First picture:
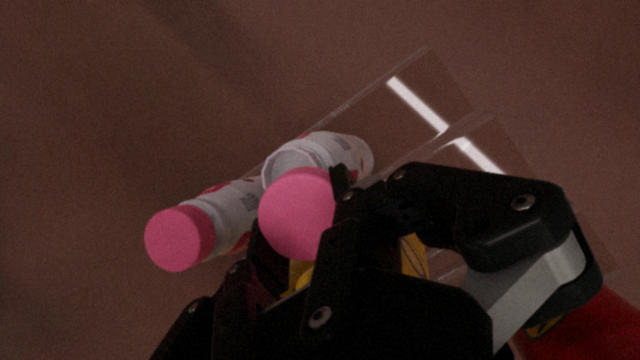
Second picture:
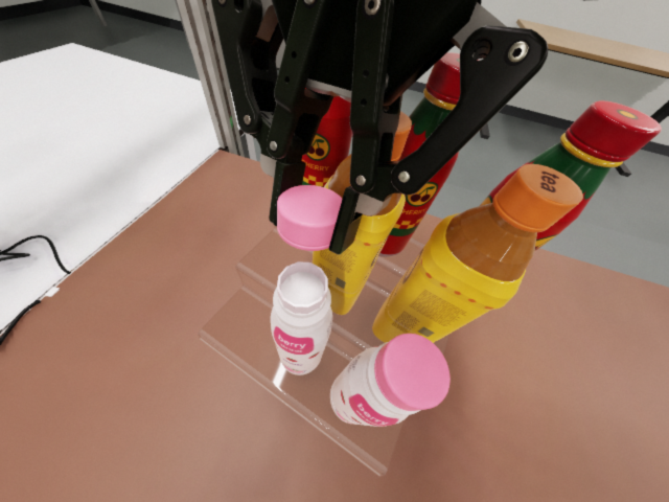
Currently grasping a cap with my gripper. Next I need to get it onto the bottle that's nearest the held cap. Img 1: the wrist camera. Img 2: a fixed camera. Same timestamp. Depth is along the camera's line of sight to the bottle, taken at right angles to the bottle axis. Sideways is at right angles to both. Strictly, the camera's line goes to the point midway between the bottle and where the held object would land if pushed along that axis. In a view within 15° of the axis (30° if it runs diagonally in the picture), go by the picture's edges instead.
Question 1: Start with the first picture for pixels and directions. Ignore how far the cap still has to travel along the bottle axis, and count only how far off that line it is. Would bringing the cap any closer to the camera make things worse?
Yes

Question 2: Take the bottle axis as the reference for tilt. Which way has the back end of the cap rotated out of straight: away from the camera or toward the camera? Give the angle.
Toward the camera, 5°

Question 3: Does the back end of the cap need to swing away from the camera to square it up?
Yes

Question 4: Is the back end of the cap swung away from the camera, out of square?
No

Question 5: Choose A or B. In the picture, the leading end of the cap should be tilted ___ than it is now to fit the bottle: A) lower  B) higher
A

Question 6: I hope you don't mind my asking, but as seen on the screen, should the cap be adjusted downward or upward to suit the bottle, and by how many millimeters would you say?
Upward, 18 mm

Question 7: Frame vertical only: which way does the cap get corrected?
Toward the top

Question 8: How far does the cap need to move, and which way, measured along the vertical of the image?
18 mm toward the top
